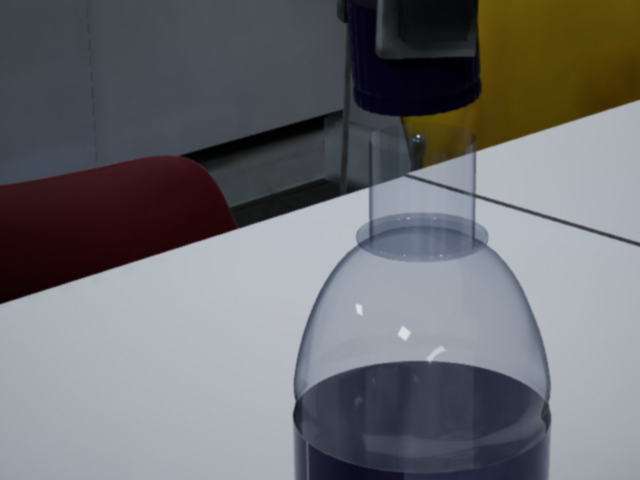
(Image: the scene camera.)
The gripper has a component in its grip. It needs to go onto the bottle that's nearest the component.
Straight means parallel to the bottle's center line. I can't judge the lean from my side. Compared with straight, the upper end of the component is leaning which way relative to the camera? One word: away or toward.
toward

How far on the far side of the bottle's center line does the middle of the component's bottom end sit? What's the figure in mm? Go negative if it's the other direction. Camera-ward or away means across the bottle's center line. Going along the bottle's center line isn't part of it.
9.3
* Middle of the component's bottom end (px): (417, 97)
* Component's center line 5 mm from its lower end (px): (416, 77)
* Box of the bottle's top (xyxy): [356, 212, 487, 256]
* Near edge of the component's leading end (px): (417, 118)
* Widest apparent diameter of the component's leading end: 128 px
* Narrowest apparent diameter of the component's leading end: 39 px
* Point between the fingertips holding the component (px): (403, 37)
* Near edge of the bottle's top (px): (422, 256)
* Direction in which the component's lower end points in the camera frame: [0.08, 0.92, 0.38]
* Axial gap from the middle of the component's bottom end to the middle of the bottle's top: 30.5 mm
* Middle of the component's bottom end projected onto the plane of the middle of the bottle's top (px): (417, 220)
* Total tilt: 4.4°
